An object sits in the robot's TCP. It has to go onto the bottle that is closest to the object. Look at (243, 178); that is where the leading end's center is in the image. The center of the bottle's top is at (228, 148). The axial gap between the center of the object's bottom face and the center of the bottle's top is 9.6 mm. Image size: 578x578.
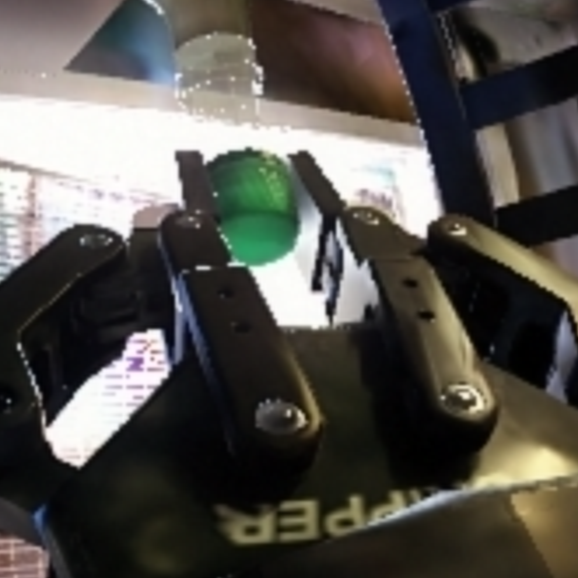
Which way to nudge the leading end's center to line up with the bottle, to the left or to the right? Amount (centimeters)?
left, 0.28 cm

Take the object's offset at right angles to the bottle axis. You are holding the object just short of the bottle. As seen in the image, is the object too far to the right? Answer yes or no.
Yes

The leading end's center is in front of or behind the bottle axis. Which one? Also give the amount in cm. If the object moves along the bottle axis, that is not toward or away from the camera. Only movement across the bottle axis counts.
Can't tell exactly from this view: probably between 0.70 cm in front and 0.60 cm behind. I'd look again from closer, or from another side.

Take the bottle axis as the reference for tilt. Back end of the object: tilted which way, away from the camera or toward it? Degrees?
Toward the camera, 24°
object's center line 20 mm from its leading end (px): (252, 241)
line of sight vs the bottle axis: 72°
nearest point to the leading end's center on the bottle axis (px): (233, 182)
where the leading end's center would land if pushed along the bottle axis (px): (238, 144)
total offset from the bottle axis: 0.33 cm
